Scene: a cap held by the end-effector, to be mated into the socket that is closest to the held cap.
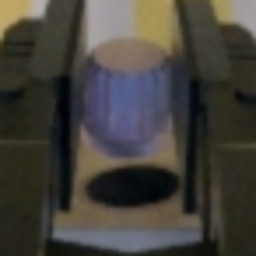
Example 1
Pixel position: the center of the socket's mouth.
(133, 185)
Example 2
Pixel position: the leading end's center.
(127, 132)
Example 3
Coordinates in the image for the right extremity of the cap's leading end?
(172, 131)
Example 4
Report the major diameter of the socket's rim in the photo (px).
97 px
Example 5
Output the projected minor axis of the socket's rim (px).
41 px
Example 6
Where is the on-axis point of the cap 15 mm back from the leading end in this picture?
(129, 61)
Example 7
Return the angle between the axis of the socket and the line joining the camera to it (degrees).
66°
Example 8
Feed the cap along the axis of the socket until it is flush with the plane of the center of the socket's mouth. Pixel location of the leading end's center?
(130, 179)
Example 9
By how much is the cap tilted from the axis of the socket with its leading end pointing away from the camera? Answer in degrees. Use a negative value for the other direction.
13
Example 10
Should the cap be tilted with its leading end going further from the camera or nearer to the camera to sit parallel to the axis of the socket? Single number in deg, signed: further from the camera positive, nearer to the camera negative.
-13
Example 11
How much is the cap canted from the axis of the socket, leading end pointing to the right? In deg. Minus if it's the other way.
-4
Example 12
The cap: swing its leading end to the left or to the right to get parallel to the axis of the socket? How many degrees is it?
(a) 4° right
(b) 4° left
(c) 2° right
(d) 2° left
a
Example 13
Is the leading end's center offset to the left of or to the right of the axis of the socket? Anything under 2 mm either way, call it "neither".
neither
